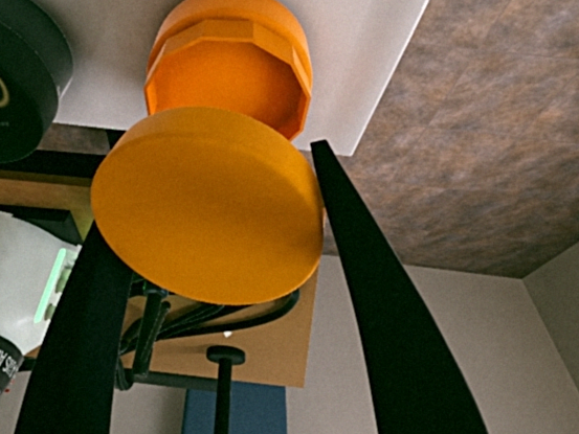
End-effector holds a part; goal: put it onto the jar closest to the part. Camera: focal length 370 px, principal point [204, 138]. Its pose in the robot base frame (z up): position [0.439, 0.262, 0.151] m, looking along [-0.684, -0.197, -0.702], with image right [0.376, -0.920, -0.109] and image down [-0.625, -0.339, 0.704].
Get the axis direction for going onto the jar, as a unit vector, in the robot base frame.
[0.00, 0.00, -1.00]

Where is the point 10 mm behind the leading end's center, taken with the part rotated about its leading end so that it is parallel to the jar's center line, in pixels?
[207, 223]

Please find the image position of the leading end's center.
[210, 198]

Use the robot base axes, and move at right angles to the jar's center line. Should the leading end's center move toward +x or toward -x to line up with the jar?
+x

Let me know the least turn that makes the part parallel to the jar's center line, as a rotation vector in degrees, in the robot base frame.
[11, -7, 0]

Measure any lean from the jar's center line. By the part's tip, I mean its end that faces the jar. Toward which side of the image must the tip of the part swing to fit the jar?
Left

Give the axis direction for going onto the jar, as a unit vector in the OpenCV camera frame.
[0.11, -0.70, 0.70]

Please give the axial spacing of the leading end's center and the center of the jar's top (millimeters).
38.0

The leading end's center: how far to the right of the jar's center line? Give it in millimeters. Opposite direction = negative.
-1.5

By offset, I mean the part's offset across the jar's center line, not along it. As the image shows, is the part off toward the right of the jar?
No

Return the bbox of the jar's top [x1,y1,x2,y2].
[144, 36, 310, 164]

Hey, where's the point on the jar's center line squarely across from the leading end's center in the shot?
[216, 185]

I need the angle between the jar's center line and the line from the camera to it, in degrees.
41

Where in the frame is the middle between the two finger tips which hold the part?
[214, 170]

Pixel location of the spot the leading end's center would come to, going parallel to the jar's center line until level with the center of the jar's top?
[219, 124]

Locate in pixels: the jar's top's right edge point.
[308, 119]

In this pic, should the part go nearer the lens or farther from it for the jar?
Nearer

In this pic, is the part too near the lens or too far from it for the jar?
Too far

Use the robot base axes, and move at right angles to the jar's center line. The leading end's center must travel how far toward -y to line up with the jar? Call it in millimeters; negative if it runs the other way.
-1.2

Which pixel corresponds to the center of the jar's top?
[224, 110]

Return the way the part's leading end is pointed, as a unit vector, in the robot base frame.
[-0.12, -0.19, -0.97]

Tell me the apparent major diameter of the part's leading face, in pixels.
216

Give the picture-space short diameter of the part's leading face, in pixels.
156

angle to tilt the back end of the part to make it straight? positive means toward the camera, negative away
-10°

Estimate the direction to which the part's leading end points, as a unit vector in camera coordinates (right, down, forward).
[0.24, -0.55, 0.80]
